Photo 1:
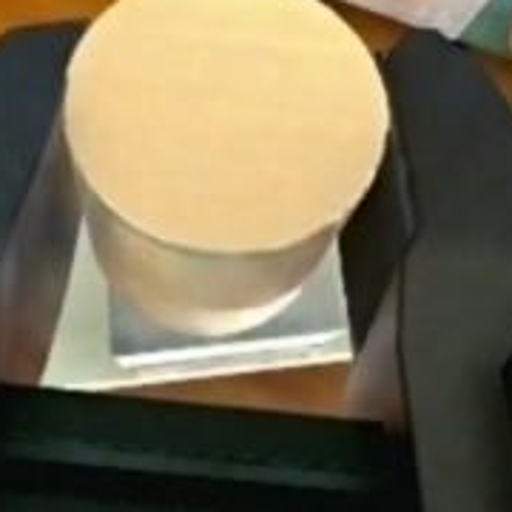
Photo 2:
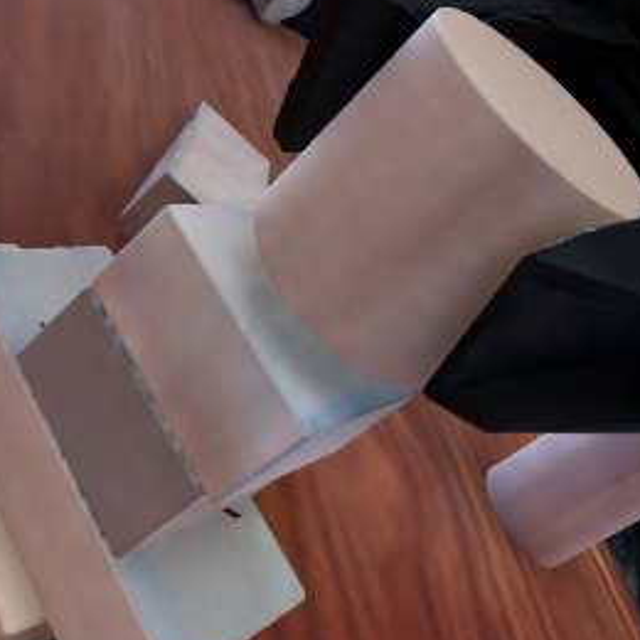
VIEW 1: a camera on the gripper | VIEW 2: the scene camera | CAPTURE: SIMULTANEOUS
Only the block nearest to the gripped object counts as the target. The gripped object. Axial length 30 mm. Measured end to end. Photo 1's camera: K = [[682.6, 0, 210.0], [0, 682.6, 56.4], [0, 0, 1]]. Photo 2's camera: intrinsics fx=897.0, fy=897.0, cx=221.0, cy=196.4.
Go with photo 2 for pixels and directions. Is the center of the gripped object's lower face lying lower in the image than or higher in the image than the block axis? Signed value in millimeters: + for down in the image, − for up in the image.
+1.9
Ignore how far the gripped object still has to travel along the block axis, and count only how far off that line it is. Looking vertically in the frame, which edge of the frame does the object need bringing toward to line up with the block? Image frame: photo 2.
The top edge
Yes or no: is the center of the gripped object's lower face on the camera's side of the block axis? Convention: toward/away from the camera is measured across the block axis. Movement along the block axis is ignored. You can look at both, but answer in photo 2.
yes
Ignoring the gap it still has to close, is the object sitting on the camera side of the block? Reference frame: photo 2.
Yes
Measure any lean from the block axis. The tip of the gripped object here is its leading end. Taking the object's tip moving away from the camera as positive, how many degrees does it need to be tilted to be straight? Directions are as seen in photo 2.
-5°
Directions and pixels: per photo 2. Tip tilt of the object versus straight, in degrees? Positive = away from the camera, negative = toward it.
+5°
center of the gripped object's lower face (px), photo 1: (206,213)
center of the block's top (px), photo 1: (218,228)
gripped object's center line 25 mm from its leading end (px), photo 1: (222,118)
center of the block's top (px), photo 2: (301,303)
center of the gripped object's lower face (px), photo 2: (352,282)
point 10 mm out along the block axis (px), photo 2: (359,254)
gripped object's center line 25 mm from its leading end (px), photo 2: (510,138)
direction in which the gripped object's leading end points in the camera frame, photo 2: [-0.59, 0.64, 0.49]
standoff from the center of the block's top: 7.3 mm
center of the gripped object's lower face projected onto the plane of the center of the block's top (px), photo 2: (309,317)
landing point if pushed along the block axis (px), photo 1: (203,228)
